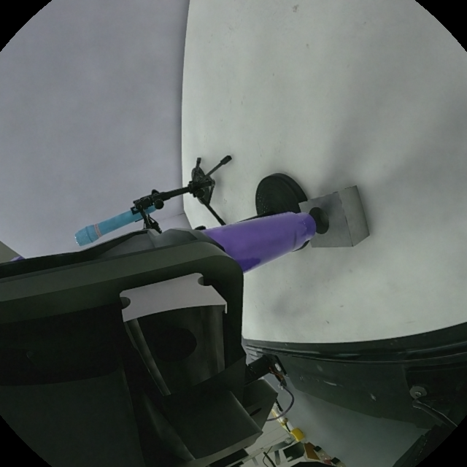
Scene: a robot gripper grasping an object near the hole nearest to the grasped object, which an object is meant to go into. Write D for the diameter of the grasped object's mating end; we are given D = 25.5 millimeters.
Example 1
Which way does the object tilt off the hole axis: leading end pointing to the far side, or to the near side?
far side
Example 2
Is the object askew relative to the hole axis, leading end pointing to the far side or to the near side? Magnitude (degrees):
far side, 16 deg
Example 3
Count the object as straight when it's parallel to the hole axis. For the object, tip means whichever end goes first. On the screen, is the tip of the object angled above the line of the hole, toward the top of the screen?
No
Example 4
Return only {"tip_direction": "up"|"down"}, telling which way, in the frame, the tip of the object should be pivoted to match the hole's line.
{"tip_direction": "up"}
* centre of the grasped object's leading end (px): (304, 226)
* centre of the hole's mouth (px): (318, 220)
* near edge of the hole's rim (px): (327, 216)
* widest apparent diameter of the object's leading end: 28 px
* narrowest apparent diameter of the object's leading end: 23 px
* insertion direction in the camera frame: [0.88, -0.32, 0.34]
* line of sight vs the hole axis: 47 deg
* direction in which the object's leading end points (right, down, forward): [0.79, -0.21, 0.57]
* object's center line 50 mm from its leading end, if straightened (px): (258, 245)
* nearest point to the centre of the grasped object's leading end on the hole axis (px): (304, 226)
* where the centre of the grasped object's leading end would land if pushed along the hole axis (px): (318, 220)
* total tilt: 16 deg
